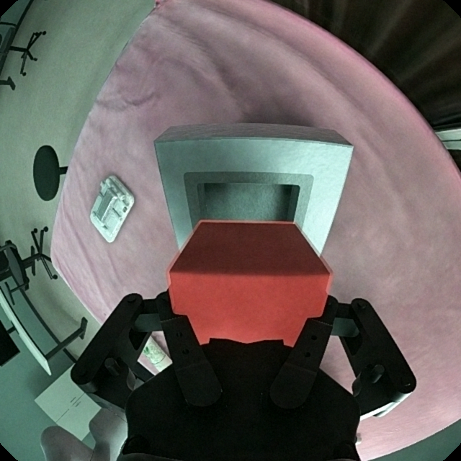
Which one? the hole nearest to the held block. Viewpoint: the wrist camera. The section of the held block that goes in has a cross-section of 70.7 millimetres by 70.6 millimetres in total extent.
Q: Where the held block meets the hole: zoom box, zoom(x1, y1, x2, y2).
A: zoom(120, 140, 390, 410)
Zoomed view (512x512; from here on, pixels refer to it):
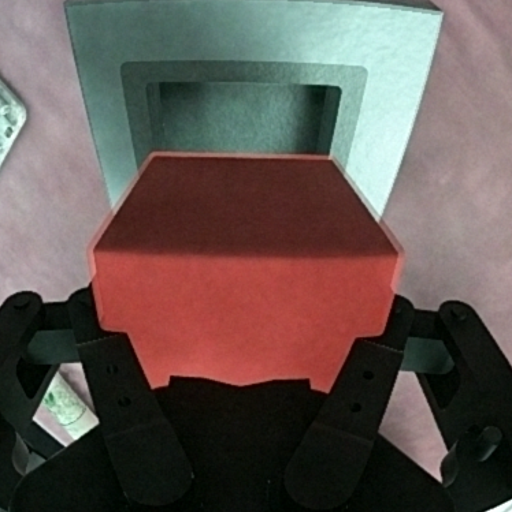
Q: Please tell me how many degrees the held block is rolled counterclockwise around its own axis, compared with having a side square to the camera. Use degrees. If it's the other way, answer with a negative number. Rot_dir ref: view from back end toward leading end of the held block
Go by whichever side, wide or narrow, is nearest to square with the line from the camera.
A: -1.4
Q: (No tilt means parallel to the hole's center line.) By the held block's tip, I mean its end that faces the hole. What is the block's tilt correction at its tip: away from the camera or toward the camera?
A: The tip needs 22.4° toward the camera.
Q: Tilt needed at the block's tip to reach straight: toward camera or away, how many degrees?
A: Toward, 22.4°
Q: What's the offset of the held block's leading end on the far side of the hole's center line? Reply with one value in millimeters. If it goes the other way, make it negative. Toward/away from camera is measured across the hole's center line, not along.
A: 18.7
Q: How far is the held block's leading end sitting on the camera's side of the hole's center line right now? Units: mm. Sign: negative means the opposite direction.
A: -18.7
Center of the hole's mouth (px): [242, 159]
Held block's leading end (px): [240, 236]
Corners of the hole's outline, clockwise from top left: [144, 82], [342, 85], [315, 219], [163, 215]
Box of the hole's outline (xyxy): [144, 82, 342, 219]
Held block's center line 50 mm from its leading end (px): [239, 317]
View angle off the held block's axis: 28.5 degrees
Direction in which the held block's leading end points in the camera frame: [0.07, -0.33, 0.94]
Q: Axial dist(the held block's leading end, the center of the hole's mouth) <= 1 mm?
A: No
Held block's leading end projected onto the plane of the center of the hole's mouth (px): [241, 191]
